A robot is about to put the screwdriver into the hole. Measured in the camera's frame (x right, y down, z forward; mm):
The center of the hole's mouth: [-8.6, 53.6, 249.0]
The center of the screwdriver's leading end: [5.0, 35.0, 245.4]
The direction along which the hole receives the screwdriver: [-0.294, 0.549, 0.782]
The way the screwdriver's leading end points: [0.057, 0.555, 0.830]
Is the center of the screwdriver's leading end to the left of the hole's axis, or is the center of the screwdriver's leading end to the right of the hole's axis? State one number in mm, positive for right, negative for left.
9
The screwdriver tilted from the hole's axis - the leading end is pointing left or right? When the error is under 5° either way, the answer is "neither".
right
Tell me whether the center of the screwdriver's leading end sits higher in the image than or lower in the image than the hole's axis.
higher
